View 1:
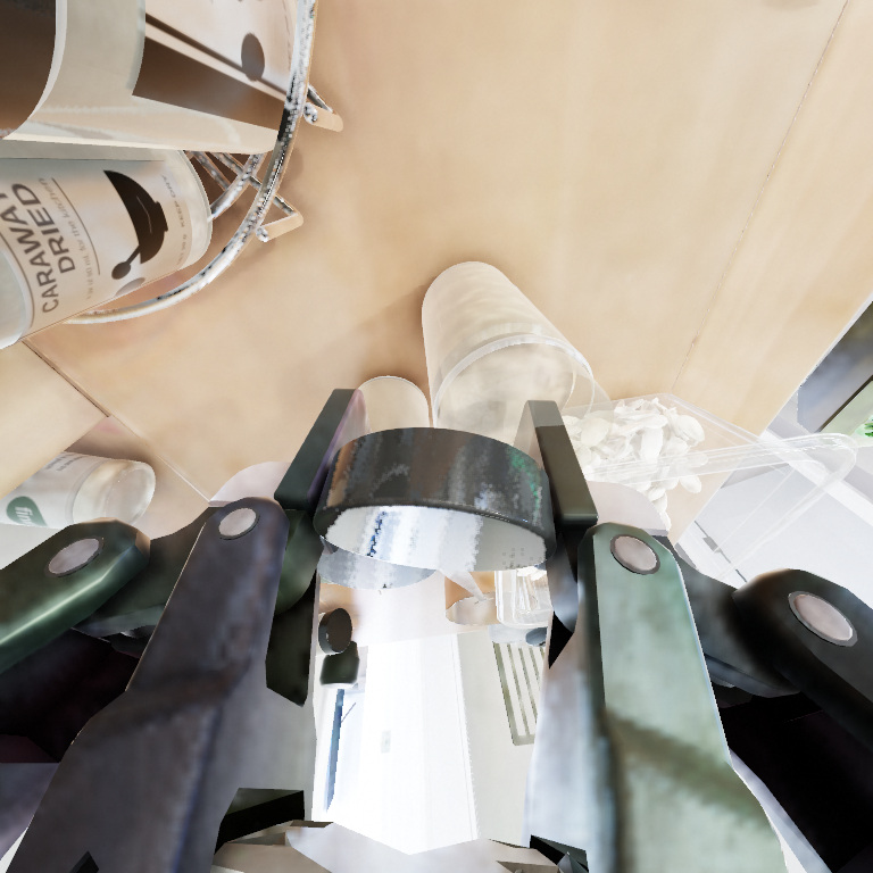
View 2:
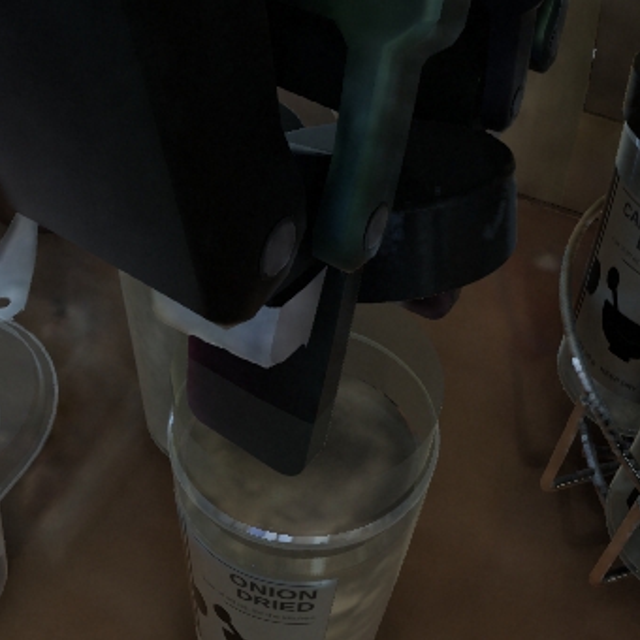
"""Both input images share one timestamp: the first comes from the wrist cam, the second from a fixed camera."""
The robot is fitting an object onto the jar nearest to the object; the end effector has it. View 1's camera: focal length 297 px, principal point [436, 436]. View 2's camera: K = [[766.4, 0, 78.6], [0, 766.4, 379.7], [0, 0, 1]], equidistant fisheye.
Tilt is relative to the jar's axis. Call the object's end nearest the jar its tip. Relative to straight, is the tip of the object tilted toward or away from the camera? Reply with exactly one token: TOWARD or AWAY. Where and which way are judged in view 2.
TOWARD
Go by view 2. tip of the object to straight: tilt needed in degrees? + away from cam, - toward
+15.1°
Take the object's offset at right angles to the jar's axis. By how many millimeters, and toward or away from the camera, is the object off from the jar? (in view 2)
20 mm away from the camera.
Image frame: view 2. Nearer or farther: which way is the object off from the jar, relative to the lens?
Farther
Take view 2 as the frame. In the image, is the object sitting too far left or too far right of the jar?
Right
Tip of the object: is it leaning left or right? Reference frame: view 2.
Right.
